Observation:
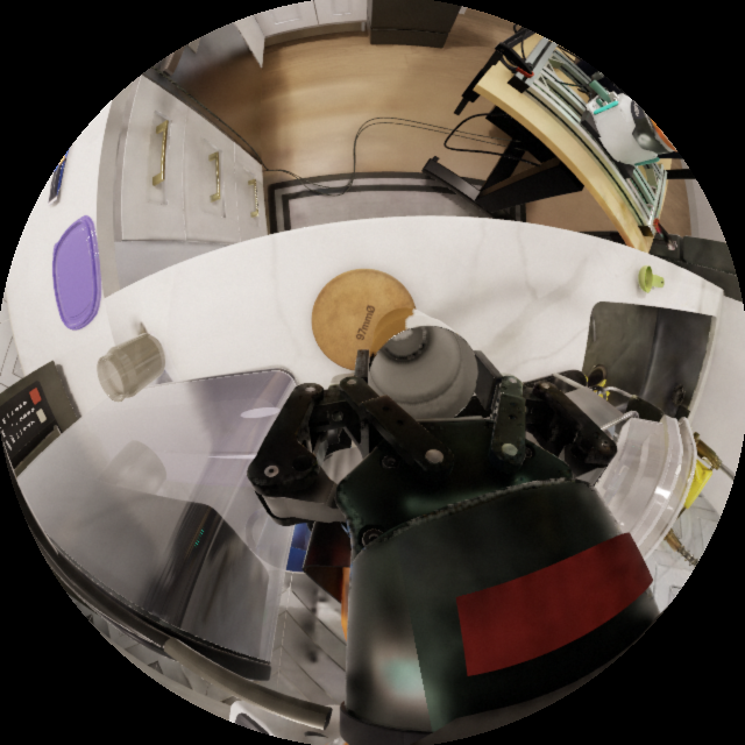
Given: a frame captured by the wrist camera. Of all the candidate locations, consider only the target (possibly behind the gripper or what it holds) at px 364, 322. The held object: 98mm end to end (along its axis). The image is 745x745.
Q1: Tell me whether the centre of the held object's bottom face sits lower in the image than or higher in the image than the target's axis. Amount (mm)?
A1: lower, 11.8 mm
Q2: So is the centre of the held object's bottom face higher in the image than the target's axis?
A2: no
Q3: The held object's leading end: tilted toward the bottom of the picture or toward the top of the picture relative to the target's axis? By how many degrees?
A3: up, 1°
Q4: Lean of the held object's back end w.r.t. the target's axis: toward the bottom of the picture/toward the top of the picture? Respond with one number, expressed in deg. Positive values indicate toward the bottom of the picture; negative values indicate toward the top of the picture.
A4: 1
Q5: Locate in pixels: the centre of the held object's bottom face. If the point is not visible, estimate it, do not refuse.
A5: (403, 335)
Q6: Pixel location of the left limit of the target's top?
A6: (311, 323)
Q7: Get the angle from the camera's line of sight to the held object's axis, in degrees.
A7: 18°
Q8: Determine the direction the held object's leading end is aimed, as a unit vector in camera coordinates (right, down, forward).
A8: [-0.02, -0.40, 0.91]
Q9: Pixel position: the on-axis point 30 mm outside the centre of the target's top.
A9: (364, 330)
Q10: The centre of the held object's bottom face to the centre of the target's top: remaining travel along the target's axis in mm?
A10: Hard to tell from nearly end-on: roughly 0 to 15 mm. A look from the side would settle it.
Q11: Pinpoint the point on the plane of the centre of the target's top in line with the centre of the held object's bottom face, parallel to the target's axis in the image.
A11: (402, 334)
